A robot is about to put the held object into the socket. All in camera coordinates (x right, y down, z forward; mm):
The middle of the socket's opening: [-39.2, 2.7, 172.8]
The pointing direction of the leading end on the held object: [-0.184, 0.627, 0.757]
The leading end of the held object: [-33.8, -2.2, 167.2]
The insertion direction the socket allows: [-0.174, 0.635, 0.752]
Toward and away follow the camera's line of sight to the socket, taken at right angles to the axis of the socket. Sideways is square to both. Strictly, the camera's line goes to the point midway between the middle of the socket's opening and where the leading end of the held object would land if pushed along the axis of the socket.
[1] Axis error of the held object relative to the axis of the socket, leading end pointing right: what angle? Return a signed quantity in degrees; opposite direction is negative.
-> -1
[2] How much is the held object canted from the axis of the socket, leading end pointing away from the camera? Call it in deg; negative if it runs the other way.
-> 1
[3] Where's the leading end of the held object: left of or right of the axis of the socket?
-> Right
